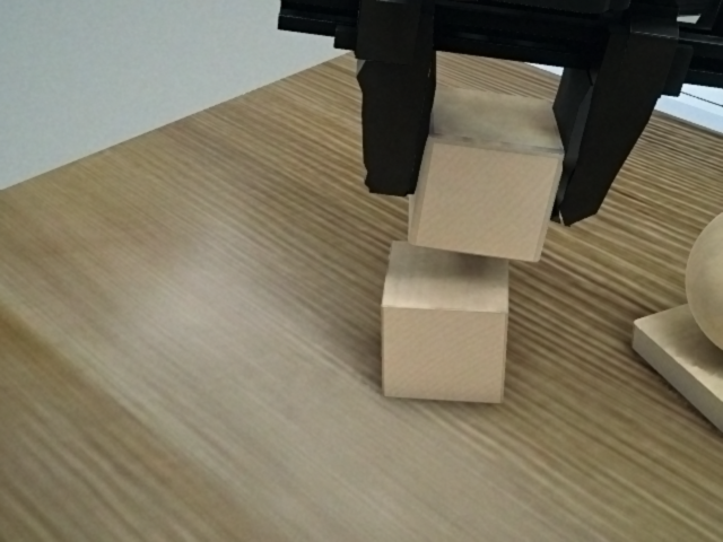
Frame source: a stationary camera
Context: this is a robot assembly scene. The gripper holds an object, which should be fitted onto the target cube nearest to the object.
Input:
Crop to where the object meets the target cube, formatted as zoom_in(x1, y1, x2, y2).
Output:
zoom_in(350, 80, 650, 380)
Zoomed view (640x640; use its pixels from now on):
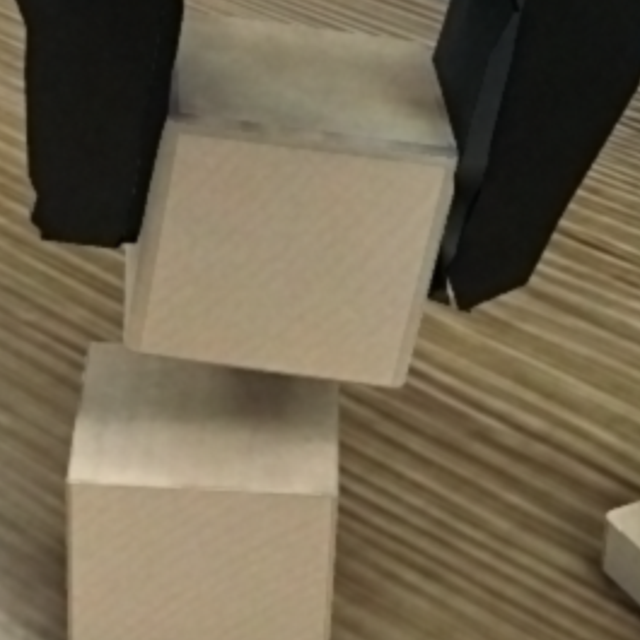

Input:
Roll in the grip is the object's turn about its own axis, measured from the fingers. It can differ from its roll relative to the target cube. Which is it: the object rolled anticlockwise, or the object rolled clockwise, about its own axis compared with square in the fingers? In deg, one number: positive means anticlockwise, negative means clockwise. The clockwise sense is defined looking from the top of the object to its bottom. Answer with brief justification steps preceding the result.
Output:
Across its bottom, its midline runs from [122, 283] to [393, 320]
Square in the fingers, that would run from [122, 284] to [393, 319]
So it's rolled about 1° clockwise
=> -1

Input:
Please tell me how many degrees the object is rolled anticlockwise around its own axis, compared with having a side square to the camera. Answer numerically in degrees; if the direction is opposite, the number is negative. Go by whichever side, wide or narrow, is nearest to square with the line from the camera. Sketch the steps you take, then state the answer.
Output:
Across its bottom, its midline runs from [122, 283] to [393, 320]
Square to the camera, that would run from [123, 275] to [394, 329]
So it's rolled about 7° anticlockwise
=> +7

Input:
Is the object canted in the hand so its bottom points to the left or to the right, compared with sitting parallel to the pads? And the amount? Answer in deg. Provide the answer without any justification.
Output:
0°

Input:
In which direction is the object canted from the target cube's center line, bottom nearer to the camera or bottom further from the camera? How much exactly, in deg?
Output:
Nearer, 2°

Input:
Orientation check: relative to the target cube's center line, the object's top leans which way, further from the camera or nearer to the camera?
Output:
Further

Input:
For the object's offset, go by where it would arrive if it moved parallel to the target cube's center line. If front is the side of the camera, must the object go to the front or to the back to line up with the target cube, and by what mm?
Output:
To the front, 6.1 mm.

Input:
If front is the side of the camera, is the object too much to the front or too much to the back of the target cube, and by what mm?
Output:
Too much to the back, 6.1 mm.

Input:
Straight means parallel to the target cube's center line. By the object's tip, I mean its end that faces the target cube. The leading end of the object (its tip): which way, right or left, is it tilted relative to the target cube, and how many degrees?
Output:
Left, 8°

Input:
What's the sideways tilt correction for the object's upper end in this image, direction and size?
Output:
Left, 8°

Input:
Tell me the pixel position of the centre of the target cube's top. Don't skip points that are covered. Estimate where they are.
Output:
[207, 412]

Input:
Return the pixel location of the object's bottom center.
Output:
[258, 302]

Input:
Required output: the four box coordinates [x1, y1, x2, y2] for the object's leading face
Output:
[117, 220, 403, 392]

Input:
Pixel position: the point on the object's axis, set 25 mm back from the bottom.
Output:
[298, 105]

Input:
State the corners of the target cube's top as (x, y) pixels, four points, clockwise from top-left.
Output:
[86, 339], [339, 349], [341, 493], [64, 481]

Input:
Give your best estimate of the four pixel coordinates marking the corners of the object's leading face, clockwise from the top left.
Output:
[126, 220], [385, 256], [403, 392], [117, 353]

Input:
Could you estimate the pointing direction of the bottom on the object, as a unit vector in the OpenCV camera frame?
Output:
[-0.12, 0.83, 0.55]

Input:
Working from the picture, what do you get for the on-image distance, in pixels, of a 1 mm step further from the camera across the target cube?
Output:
4.9

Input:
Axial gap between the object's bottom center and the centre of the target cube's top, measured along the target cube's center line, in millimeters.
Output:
11.5 mm

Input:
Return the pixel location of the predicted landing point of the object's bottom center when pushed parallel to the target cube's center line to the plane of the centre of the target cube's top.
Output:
[254, 384]

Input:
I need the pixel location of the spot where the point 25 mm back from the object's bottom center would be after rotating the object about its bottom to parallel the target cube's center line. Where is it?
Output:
[266, 106]
